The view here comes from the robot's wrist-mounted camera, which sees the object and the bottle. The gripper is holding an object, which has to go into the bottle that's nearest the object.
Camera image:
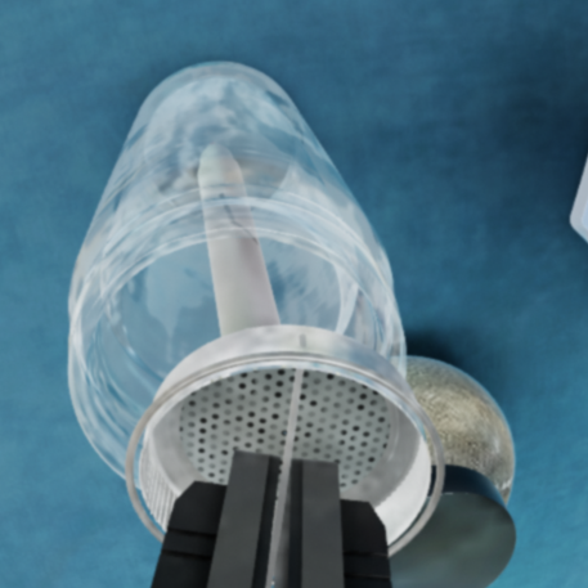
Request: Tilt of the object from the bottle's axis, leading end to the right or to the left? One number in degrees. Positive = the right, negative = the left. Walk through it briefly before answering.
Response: Leading end at (284, 431)
10 mm back along its center line: (285, 471)
If it were straight, that would be at (291, 466)
The difference has a component of 6.6 px to the left
At about 6.2 px/mm, that's 6.6 / 6.2 = 1.1 mm
Its rear end leans asin(1.1 / 10) = 6° that way, so its leading end points to the right
Final answer: 6

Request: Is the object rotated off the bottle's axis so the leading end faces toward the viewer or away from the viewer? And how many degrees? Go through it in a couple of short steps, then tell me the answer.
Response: If it were straight, the object would be seen about 35° from end-on
It's seen about 40° from end-on
Its rear end leans 40 - 35 = 5° away from the viewer, so its leading end points toward the viewer
Final answer: 5° toward

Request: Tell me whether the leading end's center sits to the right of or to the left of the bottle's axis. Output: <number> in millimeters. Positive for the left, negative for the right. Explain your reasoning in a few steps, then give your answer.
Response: Leading end at (284, 431), bottle at (239, 385)
Gap along the axis ≈ 5.1 mm
Pushed straight in, it lands at (281, 414)
Its miss has a component of 38.1 px to the right
Scale that way ≈ 5.74 px/mm
Offset = 38.1 / 5.74 = 6.6 mm
Final answer: -6.6

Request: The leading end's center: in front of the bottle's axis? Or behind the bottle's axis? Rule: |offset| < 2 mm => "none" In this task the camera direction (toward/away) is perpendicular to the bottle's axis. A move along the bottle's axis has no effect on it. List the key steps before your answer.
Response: Leading end at (284, 431), bottle at (239, 385)
Gap along the axis ≈ 5.1 mm
Pushed straight in, it lands at (281, 414)
Its miss has a component of 35.3 px away from the viewer
Scale that way ≈ 4.85 px/mm
Offset = 35.3 / 4.85 = 7.3 mm
Final answer: Behind

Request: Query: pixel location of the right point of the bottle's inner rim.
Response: (392, 364)

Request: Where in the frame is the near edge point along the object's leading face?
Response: (270, 323)

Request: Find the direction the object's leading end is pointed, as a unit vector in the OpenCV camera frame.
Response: [-0.01, -0.63, 0.77]
